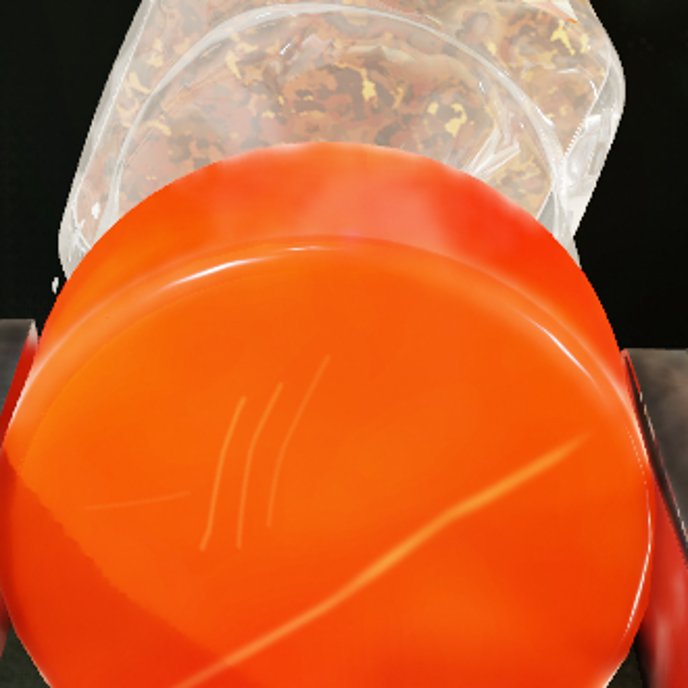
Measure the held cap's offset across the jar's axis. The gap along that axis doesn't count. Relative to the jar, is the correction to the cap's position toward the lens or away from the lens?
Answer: Toward the lens
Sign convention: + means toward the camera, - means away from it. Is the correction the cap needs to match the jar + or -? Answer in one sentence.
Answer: The correction is +.
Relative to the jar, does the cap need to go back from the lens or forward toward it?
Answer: Forward toward the lens, 5 mm.
